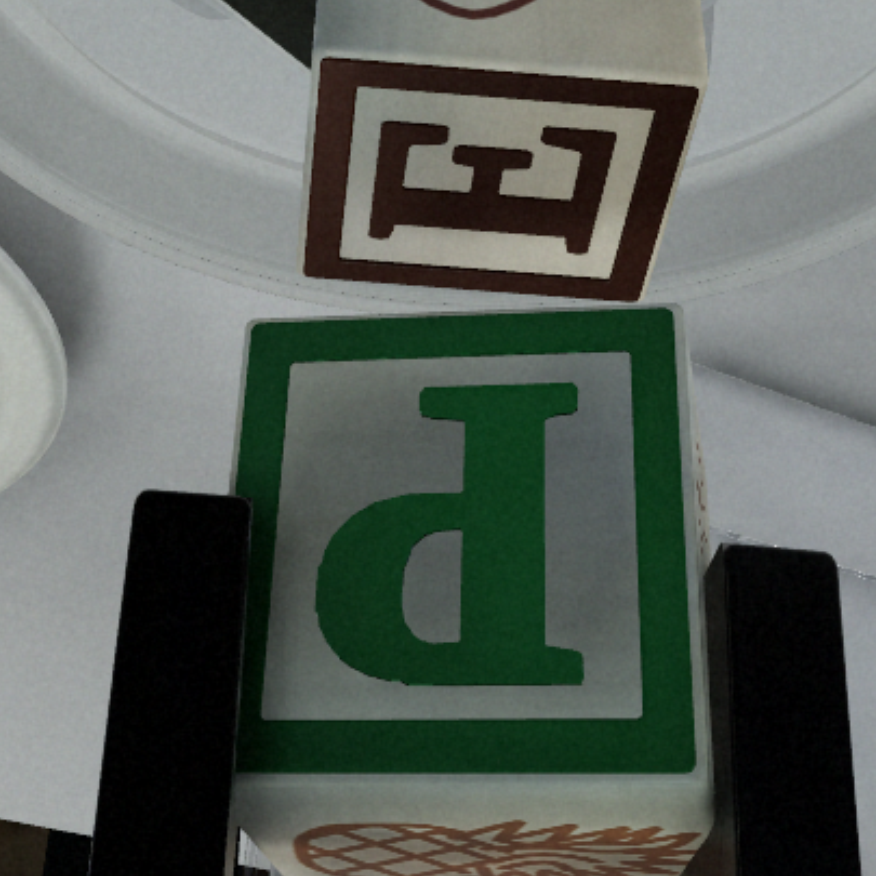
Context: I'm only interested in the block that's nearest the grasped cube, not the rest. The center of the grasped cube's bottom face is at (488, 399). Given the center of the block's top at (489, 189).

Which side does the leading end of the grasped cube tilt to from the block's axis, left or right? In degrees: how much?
right, 1 deg
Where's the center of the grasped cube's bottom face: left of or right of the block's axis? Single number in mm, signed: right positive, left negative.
0.0
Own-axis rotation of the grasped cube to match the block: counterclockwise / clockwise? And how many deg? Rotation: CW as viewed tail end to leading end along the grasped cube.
clockwise, 14 deg
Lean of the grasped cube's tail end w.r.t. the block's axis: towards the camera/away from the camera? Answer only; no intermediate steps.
away
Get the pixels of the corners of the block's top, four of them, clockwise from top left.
(310, 51), (713, 84), (646, 310), (292, 282)
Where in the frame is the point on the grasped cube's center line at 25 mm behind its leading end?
(483, 772)
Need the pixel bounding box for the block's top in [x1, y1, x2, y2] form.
[292, 51, 713, 310]
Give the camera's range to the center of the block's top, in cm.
15.7 cm
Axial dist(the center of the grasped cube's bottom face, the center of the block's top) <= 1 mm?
no
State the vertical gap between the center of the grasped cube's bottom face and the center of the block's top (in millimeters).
18.2 mm
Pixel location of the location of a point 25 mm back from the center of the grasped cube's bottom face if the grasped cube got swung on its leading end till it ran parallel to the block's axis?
(487, 756)
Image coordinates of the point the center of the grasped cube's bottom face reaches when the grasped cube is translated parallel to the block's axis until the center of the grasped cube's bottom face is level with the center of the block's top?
(489, 193)
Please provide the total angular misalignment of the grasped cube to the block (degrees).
7 deg
